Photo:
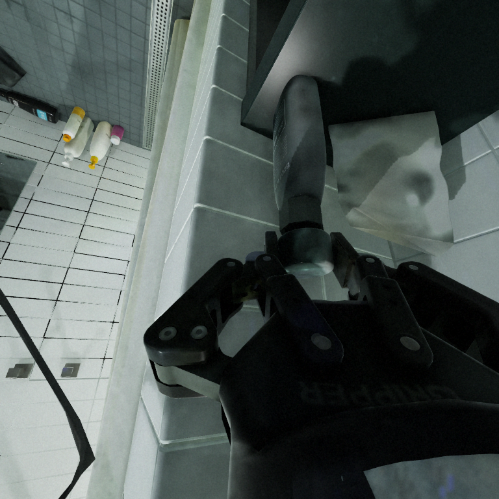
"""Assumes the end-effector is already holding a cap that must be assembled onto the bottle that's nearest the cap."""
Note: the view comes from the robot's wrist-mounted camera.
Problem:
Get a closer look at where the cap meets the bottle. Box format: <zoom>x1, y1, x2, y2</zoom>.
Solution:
<zoom>240, 190, 340, 290</zoom>
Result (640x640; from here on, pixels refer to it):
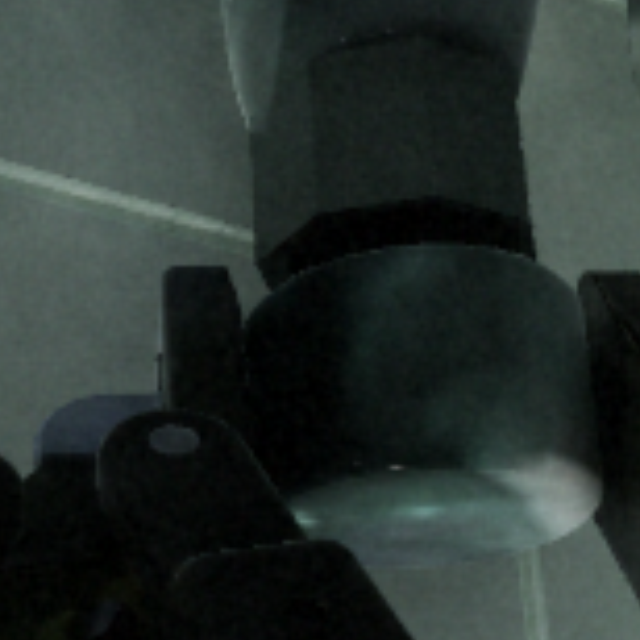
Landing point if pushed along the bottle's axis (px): x=401, y=263
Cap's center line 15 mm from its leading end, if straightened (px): x=417, y=445
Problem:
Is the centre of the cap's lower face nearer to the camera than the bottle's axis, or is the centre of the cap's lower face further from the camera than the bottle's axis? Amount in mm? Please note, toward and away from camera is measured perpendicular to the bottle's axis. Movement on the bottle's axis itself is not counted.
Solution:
1.5 mm nearer
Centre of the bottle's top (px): x=399, y=269
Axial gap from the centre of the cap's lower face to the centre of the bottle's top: 6.6 mm
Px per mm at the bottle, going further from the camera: 4.2
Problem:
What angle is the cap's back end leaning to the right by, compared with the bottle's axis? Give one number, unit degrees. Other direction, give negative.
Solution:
0
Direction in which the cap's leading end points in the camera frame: [0.02, -0.92, 0.39]
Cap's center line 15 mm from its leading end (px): x=417, y=446
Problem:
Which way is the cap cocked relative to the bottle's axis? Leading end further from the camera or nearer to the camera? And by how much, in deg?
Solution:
1° nearer
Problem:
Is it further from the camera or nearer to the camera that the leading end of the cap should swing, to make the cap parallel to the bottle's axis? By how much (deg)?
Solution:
1° further
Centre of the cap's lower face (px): x=405, y=316
